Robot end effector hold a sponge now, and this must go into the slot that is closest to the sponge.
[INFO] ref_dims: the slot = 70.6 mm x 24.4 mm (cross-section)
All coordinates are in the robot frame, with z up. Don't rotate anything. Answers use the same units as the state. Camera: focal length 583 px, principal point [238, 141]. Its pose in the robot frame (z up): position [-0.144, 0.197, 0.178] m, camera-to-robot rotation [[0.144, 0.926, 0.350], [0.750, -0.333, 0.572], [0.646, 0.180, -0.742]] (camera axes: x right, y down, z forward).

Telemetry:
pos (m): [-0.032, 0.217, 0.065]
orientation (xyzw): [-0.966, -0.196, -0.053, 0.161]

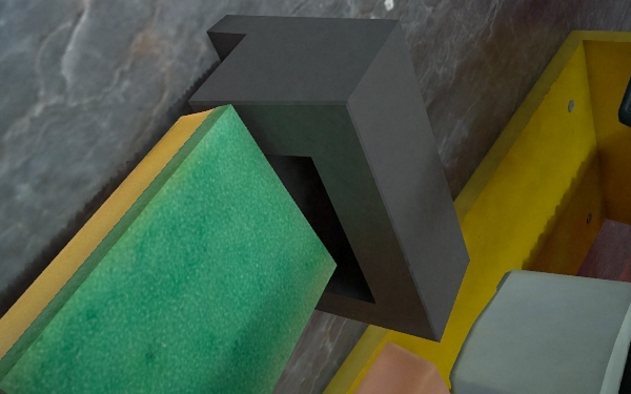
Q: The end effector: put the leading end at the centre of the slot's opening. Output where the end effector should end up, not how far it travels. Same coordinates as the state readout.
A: [-0.014, 0.230, 0.074]
